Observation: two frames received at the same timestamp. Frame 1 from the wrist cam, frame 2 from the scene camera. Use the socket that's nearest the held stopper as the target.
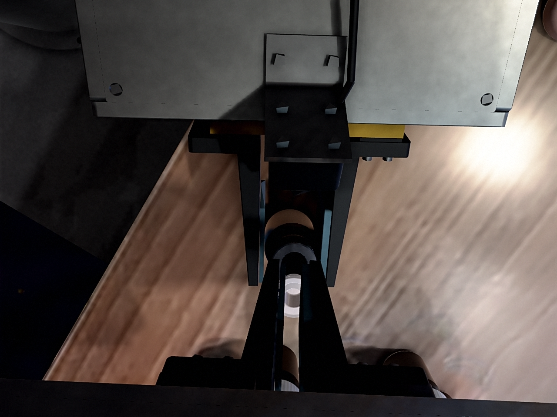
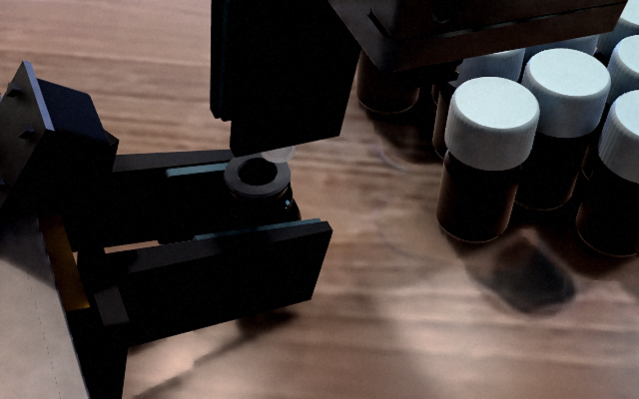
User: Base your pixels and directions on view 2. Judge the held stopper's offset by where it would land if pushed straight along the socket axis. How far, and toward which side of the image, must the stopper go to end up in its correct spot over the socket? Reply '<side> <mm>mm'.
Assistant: left 6.0mm

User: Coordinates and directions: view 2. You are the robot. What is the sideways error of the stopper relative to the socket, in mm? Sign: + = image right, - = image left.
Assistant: +6.0 mm

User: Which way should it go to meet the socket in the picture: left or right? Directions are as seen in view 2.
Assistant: Left

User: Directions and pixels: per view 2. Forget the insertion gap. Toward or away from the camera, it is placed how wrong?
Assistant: Too far away from the camera

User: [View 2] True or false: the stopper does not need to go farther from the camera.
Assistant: True

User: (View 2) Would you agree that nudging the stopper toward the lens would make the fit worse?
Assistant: No
